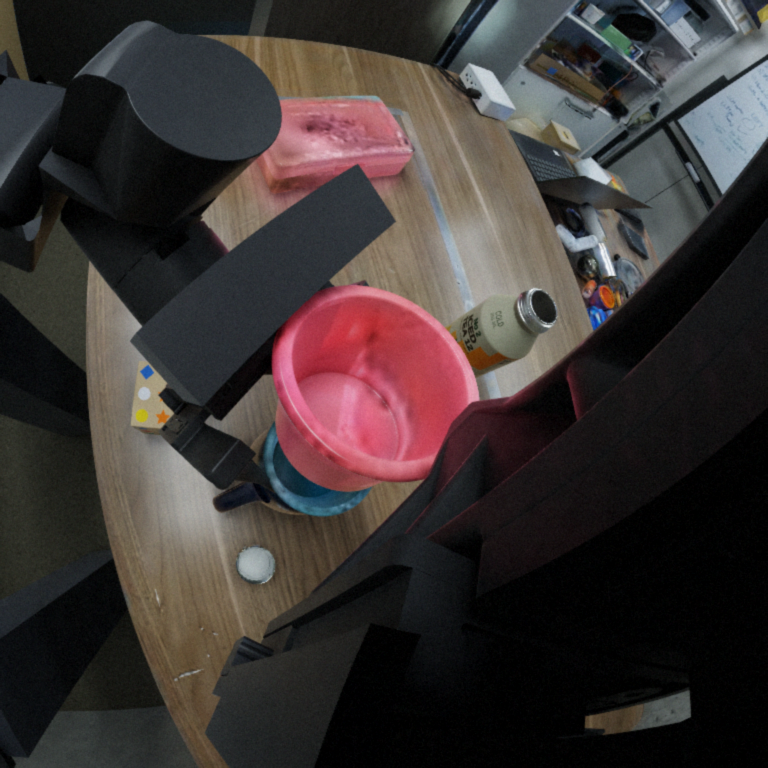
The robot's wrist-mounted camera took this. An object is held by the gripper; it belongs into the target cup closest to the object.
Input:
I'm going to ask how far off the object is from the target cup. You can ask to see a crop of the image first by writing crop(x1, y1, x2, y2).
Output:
crop(170, 260, 480, 570)
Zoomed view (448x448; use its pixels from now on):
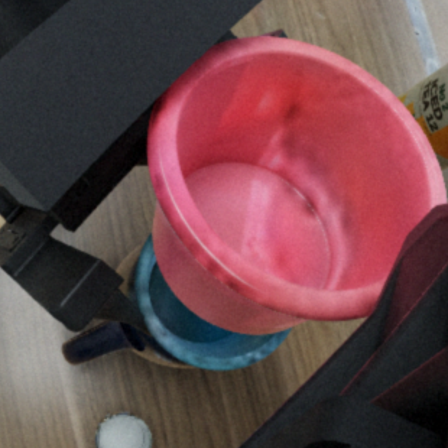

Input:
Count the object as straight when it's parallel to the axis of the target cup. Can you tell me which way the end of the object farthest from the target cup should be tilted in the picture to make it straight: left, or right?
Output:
Left

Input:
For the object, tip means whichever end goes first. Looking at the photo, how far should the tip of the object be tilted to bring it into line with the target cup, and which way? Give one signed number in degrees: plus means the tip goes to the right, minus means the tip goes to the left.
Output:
3°

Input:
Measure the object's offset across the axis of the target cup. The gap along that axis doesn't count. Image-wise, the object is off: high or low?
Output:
High

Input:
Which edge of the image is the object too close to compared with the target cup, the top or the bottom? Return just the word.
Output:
top

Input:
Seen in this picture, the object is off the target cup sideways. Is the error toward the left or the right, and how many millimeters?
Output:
Toward the left, 16.0 mm

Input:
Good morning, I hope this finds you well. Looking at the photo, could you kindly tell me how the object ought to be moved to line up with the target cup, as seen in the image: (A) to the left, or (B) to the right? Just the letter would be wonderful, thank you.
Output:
B

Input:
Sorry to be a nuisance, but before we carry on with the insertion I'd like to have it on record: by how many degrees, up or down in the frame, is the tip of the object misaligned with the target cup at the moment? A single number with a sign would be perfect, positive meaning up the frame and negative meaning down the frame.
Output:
-17°
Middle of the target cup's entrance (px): [222, 284]
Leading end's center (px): [245, 243]
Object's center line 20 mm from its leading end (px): [271, 211]
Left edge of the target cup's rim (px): [147, 280]
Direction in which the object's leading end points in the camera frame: [-0.41, 0.49, 0.77]
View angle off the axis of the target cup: 14 degrees
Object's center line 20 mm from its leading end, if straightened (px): [268, 233]
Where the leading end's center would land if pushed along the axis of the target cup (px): [186, 270]
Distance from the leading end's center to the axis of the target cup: 16.9 mm
